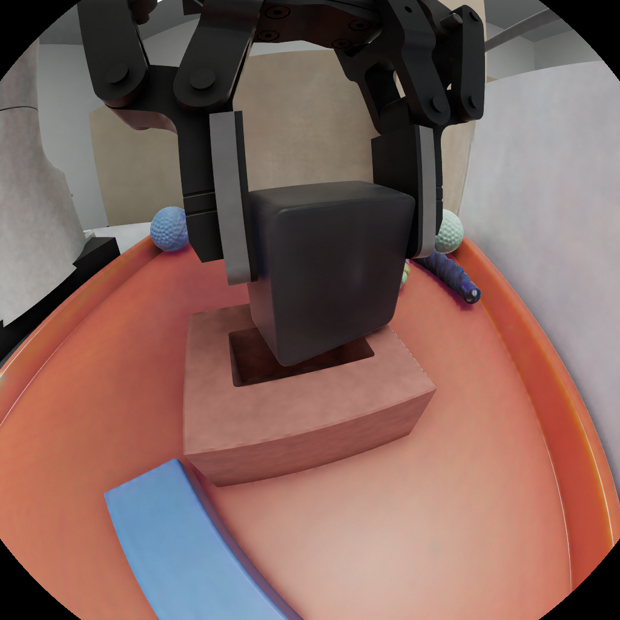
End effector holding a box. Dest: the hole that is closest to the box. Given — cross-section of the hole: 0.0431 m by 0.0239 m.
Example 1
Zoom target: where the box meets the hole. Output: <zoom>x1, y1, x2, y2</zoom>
<zoom>100, 160, 430, 490</zoom>
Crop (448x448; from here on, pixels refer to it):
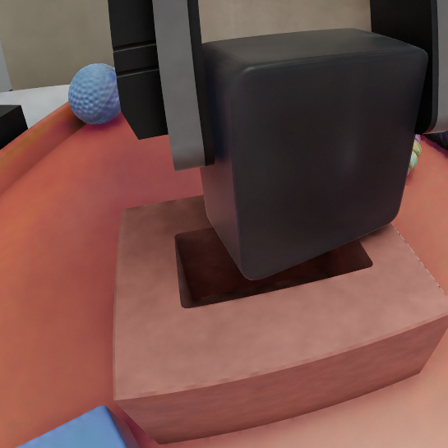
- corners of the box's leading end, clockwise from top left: (209, 222), (342, 178), (396, 223), (250, 286)
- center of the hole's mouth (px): (269, 250)
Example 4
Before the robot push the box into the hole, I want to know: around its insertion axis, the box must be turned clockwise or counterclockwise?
Clockwise
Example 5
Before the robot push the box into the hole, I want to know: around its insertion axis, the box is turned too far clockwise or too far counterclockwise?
Too far counterclockwise
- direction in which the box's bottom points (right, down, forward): [-0.02, 0.79, 0.61]
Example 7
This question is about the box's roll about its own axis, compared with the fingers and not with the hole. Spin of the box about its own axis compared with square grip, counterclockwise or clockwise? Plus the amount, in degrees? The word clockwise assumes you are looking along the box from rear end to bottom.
counterclockwise, 11 degrees
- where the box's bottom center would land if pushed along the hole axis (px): (304, 230)
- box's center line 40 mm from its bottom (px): (315, 56)
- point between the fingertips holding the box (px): (312, 111)
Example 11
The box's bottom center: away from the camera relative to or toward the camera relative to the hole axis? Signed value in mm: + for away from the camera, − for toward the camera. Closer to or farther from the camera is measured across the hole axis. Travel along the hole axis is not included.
7
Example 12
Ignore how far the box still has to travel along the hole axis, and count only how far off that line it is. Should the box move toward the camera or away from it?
toward
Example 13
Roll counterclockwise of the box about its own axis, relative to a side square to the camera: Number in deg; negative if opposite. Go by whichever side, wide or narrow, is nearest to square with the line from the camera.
35
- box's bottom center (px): (304, 223)
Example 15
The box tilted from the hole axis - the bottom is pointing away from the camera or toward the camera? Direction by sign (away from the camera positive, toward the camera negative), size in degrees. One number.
0
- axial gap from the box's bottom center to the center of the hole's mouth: 2 mm
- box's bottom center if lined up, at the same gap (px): (268, 243)
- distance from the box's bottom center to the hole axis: 11 mm
